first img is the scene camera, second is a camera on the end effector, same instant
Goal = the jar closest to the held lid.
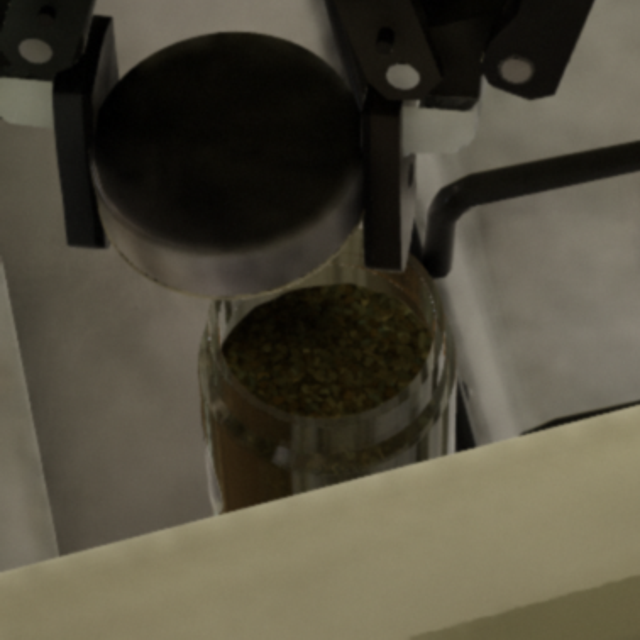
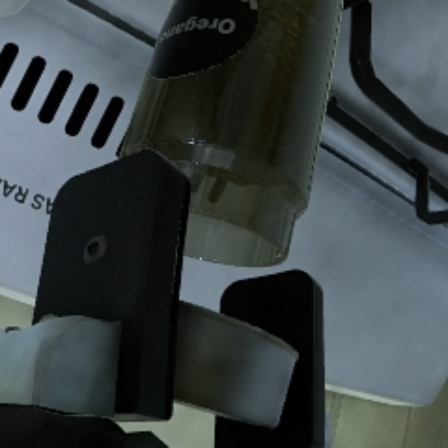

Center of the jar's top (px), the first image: (326, 323)
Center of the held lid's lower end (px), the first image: (234, 185)
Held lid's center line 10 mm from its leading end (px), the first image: (227, 151)
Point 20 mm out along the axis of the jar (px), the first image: (322, 260)
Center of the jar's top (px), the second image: (198, 239)
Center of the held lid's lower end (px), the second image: (174, 322)
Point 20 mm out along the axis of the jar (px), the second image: (175, 327)
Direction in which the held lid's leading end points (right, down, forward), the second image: [0.28, -0.89, 0.35]
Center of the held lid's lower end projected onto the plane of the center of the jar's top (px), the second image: (203, 212)
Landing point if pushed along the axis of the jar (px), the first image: (241, 252)
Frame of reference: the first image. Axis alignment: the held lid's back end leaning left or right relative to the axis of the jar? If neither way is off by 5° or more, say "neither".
neither
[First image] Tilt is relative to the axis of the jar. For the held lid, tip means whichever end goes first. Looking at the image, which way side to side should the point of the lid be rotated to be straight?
Left
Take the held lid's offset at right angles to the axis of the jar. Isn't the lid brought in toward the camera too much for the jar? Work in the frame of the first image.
No
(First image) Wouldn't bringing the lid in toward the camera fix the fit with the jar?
Yes
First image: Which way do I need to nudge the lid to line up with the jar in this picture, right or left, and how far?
Right, 13.6 mm
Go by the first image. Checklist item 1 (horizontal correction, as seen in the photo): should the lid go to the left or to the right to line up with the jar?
Right
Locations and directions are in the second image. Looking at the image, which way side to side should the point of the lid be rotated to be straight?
Left
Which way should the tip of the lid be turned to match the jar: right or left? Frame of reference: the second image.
Left
